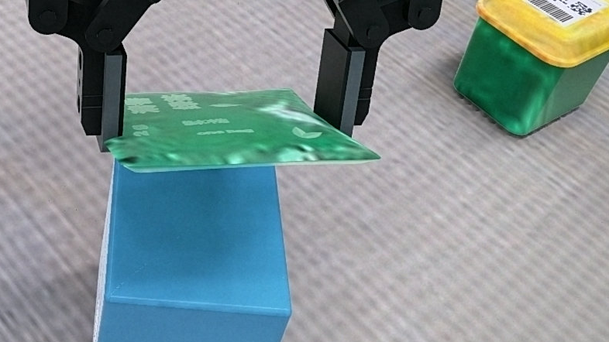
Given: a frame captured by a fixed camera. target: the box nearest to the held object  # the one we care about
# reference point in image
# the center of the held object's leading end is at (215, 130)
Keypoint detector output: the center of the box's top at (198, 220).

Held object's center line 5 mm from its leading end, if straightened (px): (217, 120)
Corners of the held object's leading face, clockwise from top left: (88, 102), (285, 97), (374, 165), (117, 176)

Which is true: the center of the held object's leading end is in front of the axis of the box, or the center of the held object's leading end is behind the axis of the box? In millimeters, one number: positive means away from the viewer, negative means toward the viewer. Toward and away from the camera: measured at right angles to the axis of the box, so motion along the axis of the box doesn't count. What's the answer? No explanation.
3.7

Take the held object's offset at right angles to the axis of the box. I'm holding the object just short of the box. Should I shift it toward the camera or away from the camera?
I should shift it toward the camera.
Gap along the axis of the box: 45.3 mm

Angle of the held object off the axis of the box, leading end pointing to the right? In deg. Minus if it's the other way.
10.9

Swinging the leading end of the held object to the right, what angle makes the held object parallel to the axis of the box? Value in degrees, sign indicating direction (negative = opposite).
-10.9

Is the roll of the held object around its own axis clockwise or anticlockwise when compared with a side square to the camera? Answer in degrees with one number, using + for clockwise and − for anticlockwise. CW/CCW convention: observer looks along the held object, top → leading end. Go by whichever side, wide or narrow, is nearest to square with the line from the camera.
-13.8
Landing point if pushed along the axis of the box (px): (196, 213)

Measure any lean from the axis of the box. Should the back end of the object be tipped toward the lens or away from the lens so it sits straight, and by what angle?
Toward the lens, 26.2°

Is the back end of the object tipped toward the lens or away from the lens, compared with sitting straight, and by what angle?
Away from the lens, 26.2°

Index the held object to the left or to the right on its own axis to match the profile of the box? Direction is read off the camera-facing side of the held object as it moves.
Left

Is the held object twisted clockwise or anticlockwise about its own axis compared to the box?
Anticlockwise

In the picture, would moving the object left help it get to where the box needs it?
No

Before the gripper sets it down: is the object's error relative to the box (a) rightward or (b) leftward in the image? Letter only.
b
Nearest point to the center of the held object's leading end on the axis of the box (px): (217, 138)
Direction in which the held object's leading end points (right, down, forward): [-0.02, 0.98, 0.20]
